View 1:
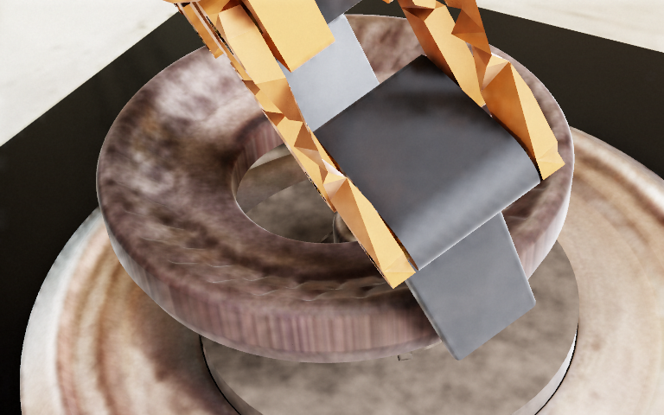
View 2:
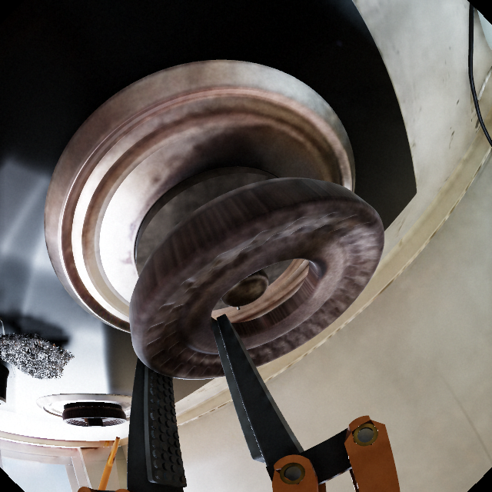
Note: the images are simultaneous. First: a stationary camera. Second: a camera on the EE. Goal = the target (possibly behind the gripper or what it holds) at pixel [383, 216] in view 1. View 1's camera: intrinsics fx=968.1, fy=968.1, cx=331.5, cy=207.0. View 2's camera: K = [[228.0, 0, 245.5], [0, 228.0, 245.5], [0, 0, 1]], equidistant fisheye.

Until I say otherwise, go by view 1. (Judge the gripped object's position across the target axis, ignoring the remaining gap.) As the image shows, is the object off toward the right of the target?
No

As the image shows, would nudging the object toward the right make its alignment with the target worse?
No
